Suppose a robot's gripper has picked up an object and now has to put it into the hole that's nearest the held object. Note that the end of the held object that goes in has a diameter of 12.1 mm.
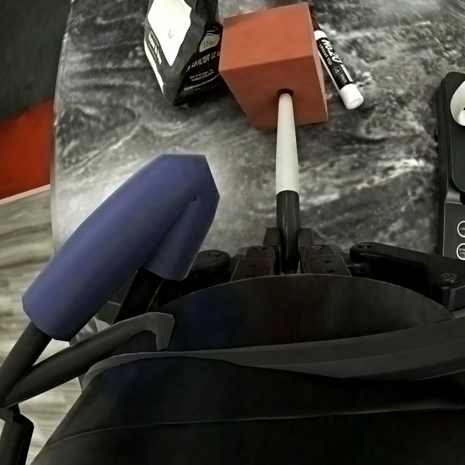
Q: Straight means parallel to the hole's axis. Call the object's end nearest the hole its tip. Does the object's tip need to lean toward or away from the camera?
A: It needs to lean toward the camera.

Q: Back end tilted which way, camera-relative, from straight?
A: Toward the camera.
